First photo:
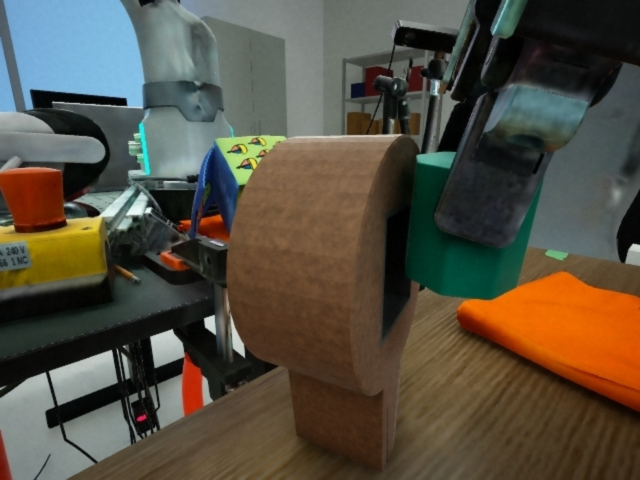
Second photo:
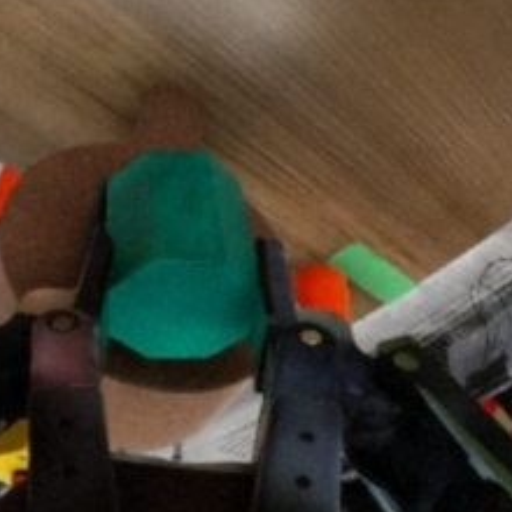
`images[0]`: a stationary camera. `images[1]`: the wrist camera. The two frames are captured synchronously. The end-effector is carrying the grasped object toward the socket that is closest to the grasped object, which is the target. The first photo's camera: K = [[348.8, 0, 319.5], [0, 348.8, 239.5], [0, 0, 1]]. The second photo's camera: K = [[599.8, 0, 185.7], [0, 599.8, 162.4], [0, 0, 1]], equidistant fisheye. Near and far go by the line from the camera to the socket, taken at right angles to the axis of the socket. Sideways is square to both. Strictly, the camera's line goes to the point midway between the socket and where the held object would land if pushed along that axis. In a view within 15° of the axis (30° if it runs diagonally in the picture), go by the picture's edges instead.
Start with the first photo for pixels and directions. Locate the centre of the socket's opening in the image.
(400, 265)
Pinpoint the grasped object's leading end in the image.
(410, 216)
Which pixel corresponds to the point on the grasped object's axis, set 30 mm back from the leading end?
(501, 222)
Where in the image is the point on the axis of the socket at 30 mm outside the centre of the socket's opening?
(484, 277)
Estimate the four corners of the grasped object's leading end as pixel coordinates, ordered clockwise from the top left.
(416, 154), (417, 162), (405, 278), (405, 257)
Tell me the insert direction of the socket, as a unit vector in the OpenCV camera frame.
[-0.89, -0.11, 0.45]
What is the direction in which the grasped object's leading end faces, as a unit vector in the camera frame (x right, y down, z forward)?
[-0.98, -0.08, 0.20]
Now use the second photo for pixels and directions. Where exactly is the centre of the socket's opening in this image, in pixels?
(156, 249)
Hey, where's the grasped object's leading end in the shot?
(172, 299)
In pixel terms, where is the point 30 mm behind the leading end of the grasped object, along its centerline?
(182, 222)
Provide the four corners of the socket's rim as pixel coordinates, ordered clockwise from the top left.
(104, 182), (218, 218), (216, 323), (80, 286)
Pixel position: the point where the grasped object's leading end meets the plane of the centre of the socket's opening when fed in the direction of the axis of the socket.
(168, 307)
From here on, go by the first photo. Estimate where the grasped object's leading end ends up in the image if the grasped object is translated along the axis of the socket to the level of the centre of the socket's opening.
(399, 215)
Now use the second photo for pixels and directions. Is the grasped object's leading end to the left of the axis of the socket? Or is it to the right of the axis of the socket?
Right
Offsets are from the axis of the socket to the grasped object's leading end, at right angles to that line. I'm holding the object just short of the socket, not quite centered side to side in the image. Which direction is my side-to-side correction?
Leftward.
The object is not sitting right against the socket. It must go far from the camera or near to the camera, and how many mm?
Far from the camera, by 18.3 mm.
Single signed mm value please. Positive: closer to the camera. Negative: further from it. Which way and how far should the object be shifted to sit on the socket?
-18.3
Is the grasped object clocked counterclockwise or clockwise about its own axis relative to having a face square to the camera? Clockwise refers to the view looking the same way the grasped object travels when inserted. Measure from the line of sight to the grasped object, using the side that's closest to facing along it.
Counterclockwise
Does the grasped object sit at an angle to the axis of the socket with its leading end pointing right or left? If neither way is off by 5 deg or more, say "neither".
Right
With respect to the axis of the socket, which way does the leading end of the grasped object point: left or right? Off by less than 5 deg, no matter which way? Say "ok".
Right
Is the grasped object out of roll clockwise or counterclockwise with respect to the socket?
Counterclockwise
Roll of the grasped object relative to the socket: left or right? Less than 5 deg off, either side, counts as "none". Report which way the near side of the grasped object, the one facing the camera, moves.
Right
